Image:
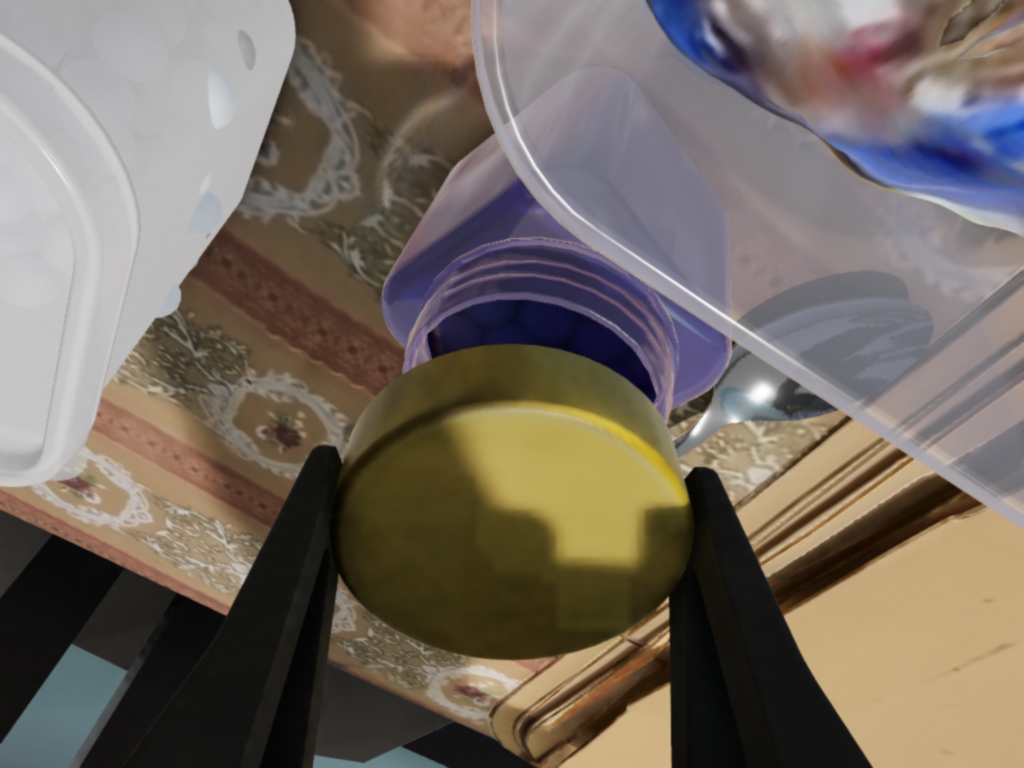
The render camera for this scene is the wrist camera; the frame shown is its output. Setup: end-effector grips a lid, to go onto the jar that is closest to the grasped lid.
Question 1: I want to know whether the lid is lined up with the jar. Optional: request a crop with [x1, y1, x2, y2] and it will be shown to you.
[330, 130, 820, 620]
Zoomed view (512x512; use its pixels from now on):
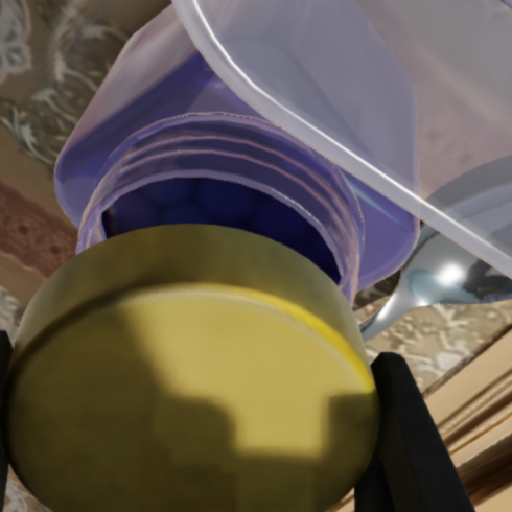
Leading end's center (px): (189, 369)
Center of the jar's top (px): (209, 286)
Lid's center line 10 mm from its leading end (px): (189, 413)
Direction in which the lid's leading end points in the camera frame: [0.00, -0.57, 0.82]
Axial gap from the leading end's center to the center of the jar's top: 20.8 mm
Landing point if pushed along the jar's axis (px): (212, 286)

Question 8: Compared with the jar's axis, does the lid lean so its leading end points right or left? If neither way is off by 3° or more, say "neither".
Left

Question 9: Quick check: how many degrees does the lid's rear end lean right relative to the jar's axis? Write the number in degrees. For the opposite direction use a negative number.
10.1

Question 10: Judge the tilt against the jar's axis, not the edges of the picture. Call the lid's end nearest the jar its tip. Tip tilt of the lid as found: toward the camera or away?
As found, the tip is tilted 8.7° away from the camera.

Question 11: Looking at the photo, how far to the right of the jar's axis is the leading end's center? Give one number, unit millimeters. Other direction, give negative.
0.4
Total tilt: 13.3°
